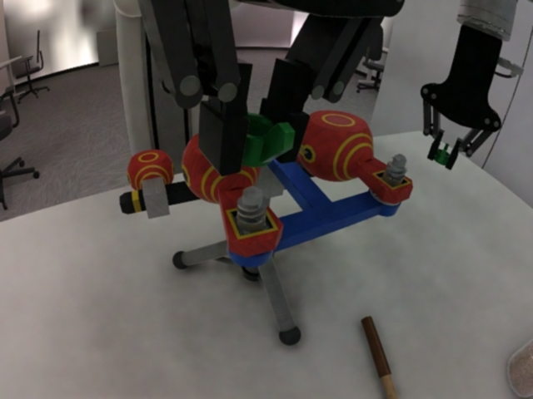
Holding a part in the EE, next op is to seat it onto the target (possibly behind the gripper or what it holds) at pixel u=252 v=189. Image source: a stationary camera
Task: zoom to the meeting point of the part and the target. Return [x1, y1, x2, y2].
[150, 100, 310, 260]
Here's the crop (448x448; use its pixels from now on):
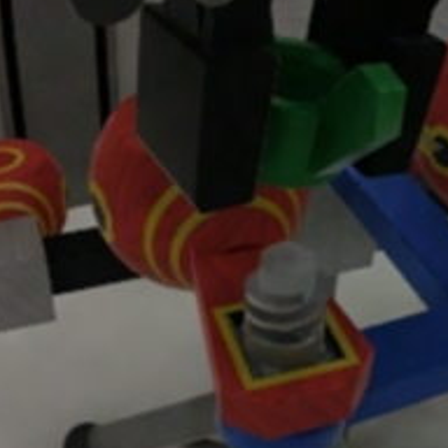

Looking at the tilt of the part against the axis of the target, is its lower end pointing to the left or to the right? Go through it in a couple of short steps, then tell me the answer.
Lower end at [275, 146]
10 mm back along its center line: [291, 77]
If it were straight, that would be at [280, 72]
The difference has a component of 12.2 px to the right
At about 8.55 px/mm, that's 12.2 / 8.55 = 1.4 mm
Its rear end leans asin(1.4 / 10) = 8° that way, so its lower end points to the left
So: left

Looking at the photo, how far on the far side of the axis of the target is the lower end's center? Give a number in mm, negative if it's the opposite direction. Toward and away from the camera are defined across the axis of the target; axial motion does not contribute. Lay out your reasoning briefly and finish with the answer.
Lower end at [275, 146], target at [288, 249]
Gap along the axis ≈ 10.7 mm
Pushed straight on, it lands at [271, 216]
Its miss has a component of 32.2 px further from the camera
Scale that way ≈ 4.51 px/mm
Offset = 32.2 / 4.51 = 7.1 mm
So: +7.1

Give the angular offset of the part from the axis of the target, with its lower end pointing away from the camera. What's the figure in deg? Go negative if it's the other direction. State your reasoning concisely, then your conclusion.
If it were straight, the part would be seen about 61° from end-on
It's seen about 56° from end-on
Its rear end leans 61 - 56 = 5° nearer to the camera, so its lower end points further from the camera
So: +5

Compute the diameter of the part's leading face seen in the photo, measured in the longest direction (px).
144

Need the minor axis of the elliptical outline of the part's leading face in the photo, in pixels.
81

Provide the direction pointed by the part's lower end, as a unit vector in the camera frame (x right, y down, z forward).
[-0.23, 0.70, 0.68]

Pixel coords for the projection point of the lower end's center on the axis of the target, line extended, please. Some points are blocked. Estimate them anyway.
[293, 176]
